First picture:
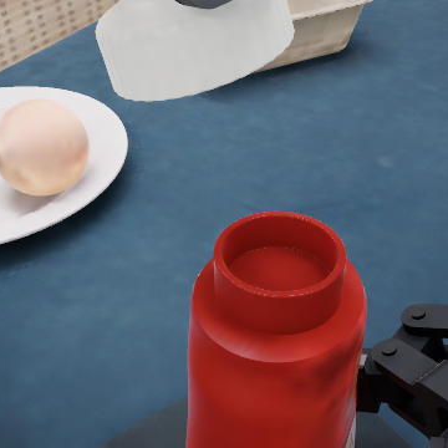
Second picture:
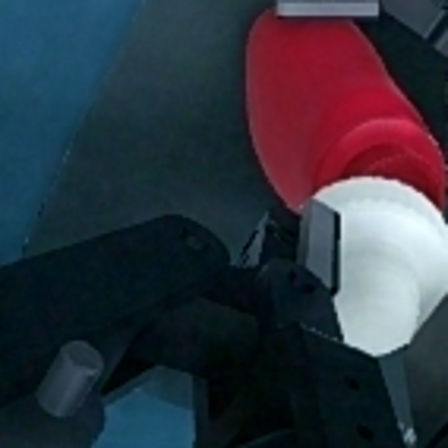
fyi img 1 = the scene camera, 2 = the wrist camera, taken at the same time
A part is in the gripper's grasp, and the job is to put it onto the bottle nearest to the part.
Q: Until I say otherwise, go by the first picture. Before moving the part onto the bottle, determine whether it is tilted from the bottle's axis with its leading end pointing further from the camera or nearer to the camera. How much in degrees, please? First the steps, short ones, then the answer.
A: Leading end at (202,58)
10 mm back along its center line: (187,11)
If it were straight, that would be at (199,10)
The difference has a component of 1.5 px further from the camera
At about 1.86 px/mm, that's 1.5 / 1.86 = 0.8 mm
Its back end leans asin(0.8 / 10) = 5° that way, so its leading end points nearer to the camera
Answer: nearer, 5°

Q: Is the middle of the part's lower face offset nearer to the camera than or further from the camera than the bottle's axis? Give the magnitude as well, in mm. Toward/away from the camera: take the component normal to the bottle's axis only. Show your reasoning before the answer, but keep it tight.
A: The first picture: leading end at (202,58), bottle at (279,250)
The second picture: leading end at (367,254), bottle at (396,206)
Let g be the gap along the axis, d the offset away from the first picture's camera, and s the offset to the right in the first picture
s ≈ -16.5 mm
In the first picture it looks 39.0 mm out along the axis: 0.76 g + 0.65 d + 0.05 s = 39.0
In the second picture it looks 4.2 mm out along the axis: 0.48 g - 0.85 d + 0.24 s = 4.2
Solving: g = 40.9 mm, d = 13.5 mm
Answer: further, 13.5 mm

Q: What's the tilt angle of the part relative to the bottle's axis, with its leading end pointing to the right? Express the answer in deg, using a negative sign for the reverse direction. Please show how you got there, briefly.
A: Leading end at (202,58)
10 mm back along its center line: (187,11)
If it were straight, that would be at (199,10)
The difference has a component of 12.4 px to the left
At about 5.02 px/mm, that's 12.4 / 5.02 = 2.5 mm
Its back end leans asin(2.5 / 10) = 14° that way, so its leading end points to the right
Answer: +14

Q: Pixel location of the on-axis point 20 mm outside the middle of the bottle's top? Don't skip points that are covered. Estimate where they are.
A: (282,177)

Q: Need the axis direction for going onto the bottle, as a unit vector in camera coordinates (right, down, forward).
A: [0.07, 0.78, 0.62]

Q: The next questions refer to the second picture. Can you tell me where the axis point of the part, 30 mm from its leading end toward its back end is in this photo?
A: (370,321)

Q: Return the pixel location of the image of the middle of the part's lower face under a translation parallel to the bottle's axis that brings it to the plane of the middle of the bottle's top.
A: (326,192)

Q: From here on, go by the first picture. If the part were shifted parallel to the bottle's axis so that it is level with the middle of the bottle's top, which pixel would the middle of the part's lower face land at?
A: (208,214)
